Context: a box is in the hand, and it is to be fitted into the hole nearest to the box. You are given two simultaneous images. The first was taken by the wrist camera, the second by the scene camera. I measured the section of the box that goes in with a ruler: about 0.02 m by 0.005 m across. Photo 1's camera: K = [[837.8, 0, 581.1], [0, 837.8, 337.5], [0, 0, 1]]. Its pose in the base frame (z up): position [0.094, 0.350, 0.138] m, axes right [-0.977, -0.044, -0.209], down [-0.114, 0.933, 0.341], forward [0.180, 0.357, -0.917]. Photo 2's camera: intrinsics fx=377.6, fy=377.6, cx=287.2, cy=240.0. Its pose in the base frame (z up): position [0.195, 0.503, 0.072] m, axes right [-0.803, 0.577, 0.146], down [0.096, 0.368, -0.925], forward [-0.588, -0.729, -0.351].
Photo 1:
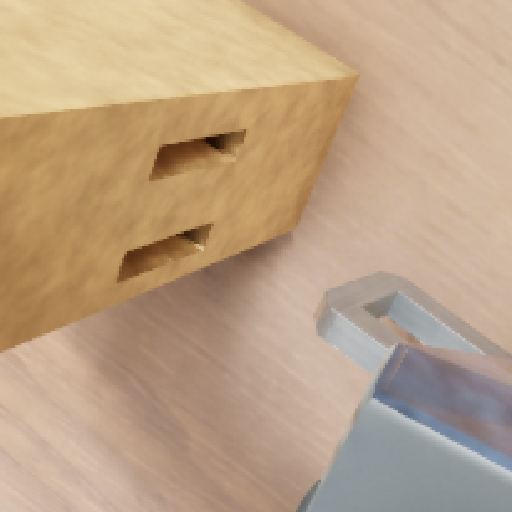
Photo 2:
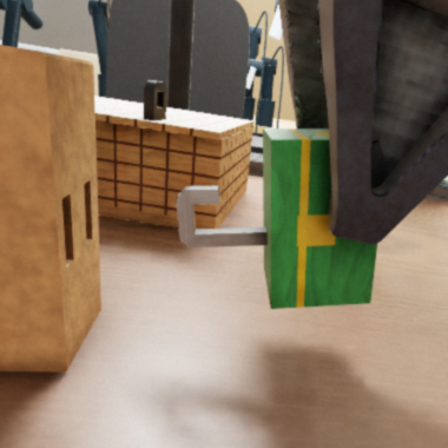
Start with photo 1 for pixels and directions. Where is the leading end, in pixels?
(347, 292)
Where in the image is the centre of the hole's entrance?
(201, 153)
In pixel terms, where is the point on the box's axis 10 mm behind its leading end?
(401, 331)
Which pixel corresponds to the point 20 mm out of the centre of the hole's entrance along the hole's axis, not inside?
(316, 224)
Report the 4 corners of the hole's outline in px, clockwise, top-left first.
(159, 145), (247, 128), (236, 160), (147, 182)
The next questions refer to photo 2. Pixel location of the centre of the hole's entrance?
(88, 212)
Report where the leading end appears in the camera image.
(178, 217)
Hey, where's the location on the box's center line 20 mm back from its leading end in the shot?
(239, 216)
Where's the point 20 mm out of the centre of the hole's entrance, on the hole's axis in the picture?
(151, 218)
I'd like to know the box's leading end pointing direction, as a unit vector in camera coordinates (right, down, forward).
[-0.99, 0.03, -0.13]
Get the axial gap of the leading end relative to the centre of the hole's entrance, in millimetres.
29.3
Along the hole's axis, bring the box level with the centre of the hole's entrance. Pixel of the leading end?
(82, 209)
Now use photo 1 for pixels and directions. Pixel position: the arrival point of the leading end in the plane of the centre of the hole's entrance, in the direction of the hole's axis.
(177, 187)
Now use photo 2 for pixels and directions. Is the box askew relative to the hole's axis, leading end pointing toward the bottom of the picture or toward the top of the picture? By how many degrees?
7° down
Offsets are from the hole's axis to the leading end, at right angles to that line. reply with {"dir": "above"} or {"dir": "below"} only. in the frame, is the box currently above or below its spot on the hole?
{"dir": "above"}
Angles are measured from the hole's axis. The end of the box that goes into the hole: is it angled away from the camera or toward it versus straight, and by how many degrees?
Away from the camera, 4°
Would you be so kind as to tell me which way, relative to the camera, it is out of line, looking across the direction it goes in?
Toward the camera
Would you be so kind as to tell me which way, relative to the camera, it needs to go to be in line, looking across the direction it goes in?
Away from the camera
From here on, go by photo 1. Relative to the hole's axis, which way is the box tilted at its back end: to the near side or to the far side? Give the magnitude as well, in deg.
6° to the near side
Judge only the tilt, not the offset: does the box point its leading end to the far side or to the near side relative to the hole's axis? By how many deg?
6° to the far side
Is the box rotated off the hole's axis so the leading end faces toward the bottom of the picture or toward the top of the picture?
up
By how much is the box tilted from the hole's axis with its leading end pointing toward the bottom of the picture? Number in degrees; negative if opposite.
-4
